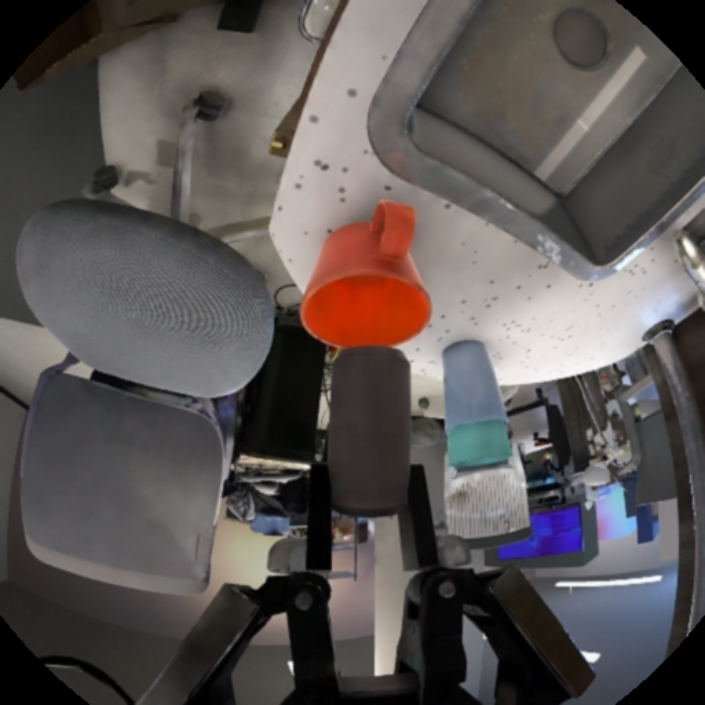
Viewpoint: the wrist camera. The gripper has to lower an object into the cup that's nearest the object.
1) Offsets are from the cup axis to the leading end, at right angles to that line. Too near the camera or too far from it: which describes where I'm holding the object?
Too near the camera.
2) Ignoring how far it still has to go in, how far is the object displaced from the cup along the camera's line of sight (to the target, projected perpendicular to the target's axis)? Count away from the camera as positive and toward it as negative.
-13 mm
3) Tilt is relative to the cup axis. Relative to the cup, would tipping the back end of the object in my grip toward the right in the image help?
Yes
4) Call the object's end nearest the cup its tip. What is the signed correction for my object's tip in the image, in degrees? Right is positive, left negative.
-3°
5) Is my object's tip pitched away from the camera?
No.
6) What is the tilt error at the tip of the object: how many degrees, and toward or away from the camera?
14° toward the camera
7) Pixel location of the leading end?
(371, 355)
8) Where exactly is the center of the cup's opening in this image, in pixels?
(366, 318)
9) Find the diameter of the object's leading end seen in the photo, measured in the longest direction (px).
70 px
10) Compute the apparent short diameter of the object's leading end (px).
19 px
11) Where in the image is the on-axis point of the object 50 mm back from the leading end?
(367, 498)
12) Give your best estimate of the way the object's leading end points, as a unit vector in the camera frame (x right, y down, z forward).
[0.03, -0.96, 0.27]
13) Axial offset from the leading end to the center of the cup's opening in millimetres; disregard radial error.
26 mm
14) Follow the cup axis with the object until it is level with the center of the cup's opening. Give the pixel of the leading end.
(369, 298)
